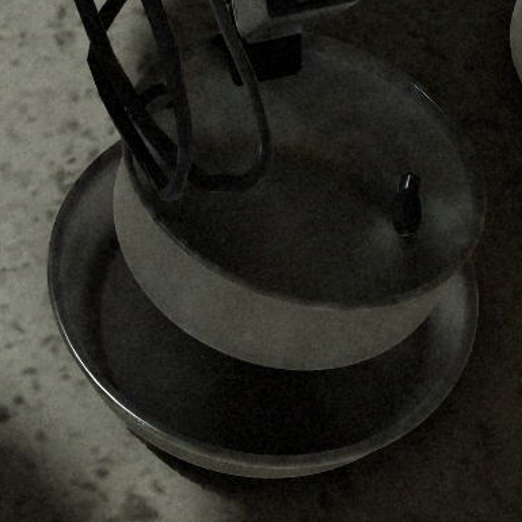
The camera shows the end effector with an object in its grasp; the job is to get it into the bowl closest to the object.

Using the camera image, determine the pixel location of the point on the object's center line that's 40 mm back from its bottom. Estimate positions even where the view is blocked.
(304, 167)

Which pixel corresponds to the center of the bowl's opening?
(265, 278)

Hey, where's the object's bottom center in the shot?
(270, 255)

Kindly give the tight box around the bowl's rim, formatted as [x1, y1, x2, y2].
[59, 112, 466, 456]

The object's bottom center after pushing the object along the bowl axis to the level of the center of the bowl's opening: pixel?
(264, 277)

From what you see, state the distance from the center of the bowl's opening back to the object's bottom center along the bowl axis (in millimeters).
11.8 mm

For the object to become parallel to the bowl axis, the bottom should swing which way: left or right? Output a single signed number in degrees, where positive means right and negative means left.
5

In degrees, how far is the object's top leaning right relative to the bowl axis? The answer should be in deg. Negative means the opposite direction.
5

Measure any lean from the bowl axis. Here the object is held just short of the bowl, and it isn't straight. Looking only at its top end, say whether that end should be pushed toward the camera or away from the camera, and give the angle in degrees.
Toward the camera, 8°

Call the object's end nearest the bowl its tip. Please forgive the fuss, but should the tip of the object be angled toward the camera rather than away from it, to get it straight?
No

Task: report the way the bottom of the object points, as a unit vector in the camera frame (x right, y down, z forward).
[-0.25, 0.64, 0.72]
